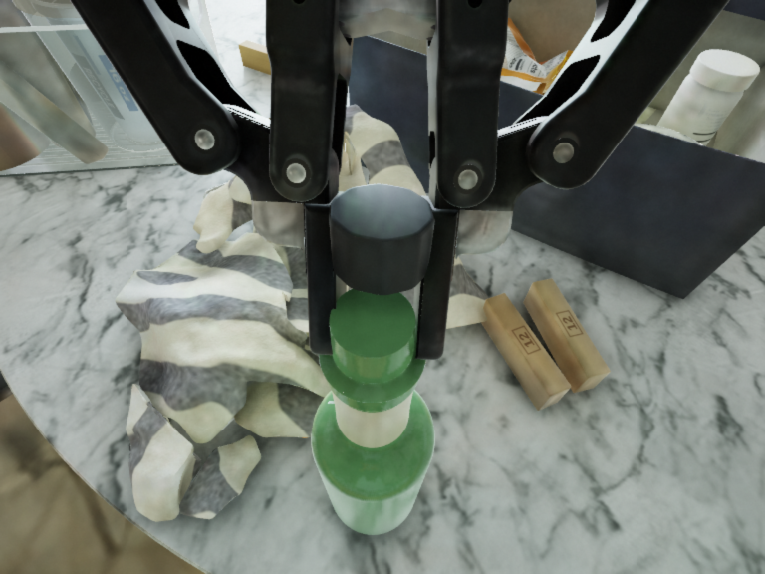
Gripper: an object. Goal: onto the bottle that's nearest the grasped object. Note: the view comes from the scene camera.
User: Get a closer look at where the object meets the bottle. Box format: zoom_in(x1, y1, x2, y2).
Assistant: zoom_in(270, 140, 510, 380)
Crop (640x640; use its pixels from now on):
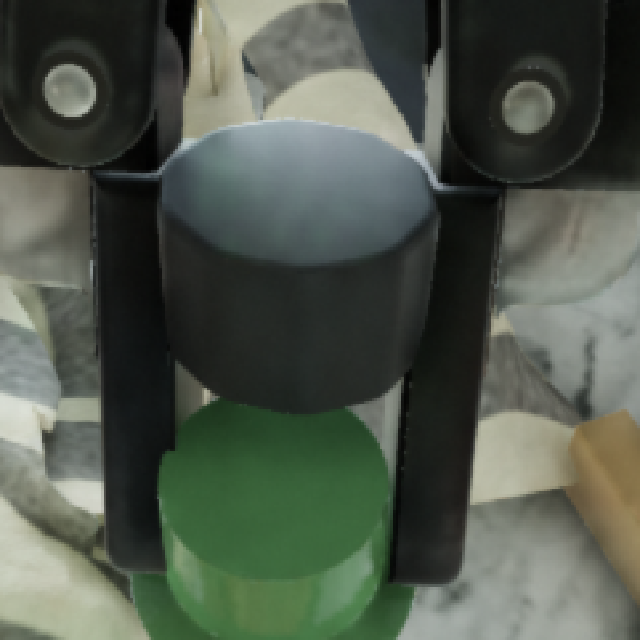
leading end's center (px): (294, 329)
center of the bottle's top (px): (273, 476)
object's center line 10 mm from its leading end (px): (298, 235)
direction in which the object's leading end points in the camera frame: [-0.04, 0.73, 0.68]
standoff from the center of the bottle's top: 0.0063 m
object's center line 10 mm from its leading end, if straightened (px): (295, 249)
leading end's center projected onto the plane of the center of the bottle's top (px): (292, 373)

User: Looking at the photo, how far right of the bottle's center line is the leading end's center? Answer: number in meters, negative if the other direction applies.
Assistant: 0.0016

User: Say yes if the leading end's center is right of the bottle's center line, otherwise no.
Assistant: yes

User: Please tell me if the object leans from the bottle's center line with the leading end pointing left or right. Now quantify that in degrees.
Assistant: left, 1°

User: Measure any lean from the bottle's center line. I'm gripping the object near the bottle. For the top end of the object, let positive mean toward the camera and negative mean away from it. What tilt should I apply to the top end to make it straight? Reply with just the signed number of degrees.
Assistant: 10

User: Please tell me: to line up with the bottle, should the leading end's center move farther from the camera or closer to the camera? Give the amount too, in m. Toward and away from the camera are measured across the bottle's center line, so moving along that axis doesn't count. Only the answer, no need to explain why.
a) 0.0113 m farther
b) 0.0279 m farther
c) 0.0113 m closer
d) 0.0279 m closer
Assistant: c

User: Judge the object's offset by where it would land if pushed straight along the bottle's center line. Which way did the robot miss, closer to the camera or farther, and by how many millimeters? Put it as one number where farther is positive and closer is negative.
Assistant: +11.3 mm
